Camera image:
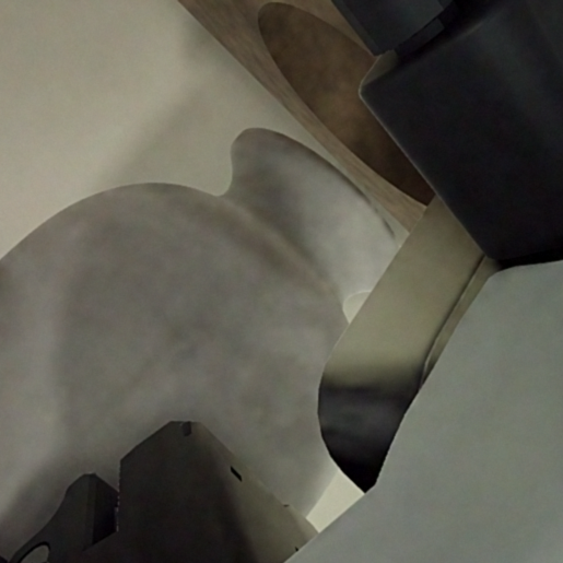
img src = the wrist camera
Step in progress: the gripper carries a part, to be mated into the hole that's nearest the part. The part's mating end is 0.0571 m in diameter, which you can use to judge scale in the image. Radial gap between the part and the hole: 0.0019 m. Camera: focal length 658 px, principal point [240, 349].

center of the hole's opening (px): [364, 118]
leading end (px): [317, 211]
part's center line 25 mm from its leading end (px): [241, 297]
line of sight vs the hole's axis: 75 degrees
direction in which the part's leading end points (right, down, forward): [0.65, -0.75, 0.13]
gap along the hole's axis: 20.7 mm
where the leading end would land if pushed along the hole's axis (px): [384, 137]
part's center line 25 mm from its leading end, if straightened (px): [239, 298]
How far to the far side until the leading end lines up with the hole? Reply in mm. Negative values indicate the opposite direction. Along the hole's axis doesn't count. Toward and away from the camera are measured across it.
0.1
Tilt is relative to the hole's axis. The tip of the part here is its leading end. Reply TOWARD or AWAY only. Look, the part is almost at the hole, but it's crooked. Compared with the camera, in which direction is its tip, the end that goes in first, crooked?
AWAY
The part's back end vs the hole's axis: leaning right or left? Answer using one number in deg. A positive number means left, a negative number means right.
0
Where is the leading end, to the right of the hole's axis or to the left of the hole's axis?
right
